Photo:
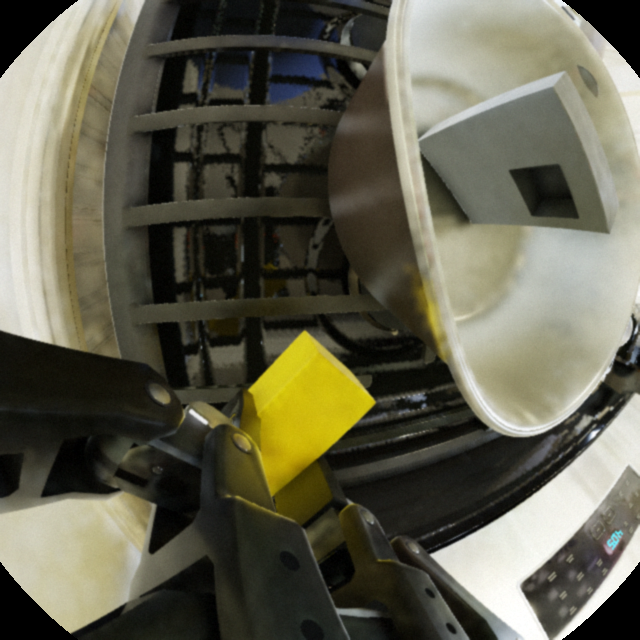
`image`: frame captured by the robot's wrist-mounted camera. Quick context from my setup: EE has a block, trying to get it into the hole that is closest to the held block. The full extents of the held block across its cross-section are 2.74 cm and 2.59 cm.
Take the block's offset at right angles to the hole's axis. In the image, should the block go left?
No
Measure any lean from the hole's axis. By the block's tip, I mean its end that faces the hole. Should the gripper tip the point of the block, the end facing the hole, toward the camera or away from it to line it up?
Toward the camera
